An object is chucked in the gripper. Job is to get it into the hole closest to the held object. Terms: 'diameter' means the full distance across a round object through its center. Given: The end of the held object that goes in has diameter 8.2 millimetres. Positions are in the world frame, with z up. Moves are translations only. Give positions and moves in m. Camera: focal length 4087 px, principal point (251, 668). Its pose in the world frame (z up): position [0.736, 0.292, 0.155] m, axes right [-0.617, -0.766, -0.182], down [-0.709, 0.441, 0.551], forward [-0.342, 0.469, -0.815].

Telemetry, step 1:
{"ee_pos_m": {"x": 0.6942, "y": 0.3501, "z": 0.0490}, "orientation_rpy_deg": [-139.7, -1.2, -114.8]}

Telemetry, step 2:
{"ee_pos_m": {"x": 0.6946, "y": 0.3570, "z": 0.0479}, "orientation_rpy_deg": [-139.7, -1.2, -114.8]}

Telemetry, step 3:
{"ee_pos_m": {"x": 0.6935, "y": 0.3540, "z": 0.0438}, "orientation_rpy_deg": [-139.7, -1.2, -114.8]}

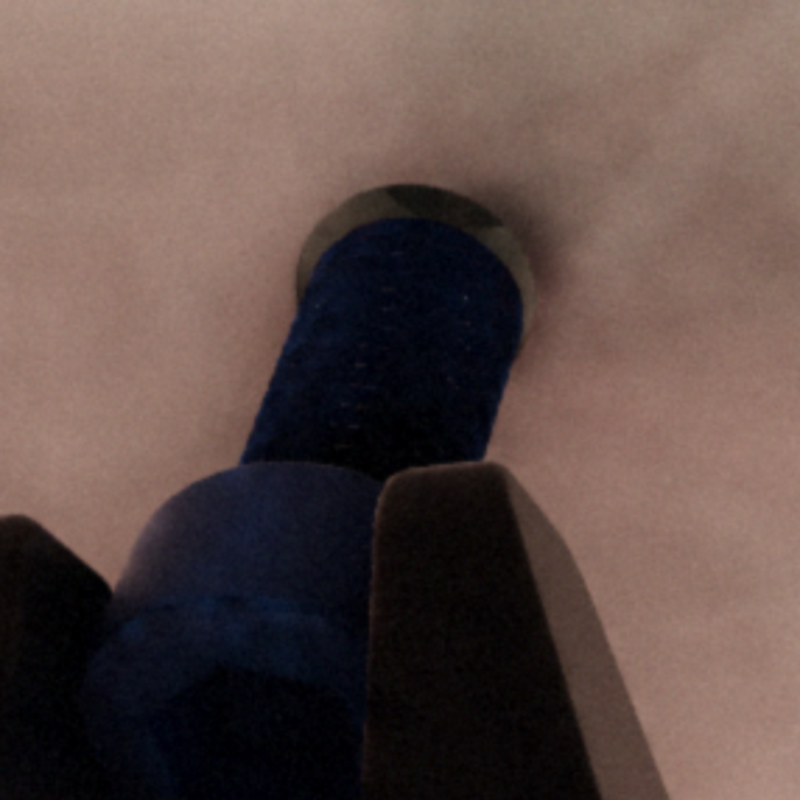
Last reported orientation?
[-139.7, -1.2, -114.8]

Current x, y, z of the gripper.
{"x": 0.6935, "y": 0.3540, "z": 0.0438}

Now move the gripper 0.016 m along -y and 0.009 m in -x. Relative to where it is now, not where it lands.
{"x": -0.0090, "y": -0.0160, "z": 0.0000}

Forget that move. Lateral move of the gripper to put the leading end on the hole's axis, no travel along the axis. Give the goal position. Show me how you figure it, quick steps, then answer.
Now at {"x": 0.6935, "y": 0.3540, "z": 0.0438}
Move by {"x": 0.0001, "y": 0.0002, "z": 0.0000}
x: 0.6935 + 0.0001 = 0.6936
y: 0.3540 + 0.0002 = 0.3542
z: 0.0438 + 0.0000 = 0.0438
=> {"x": 0.6936, "y": 0.3542, "z": 0.0438}
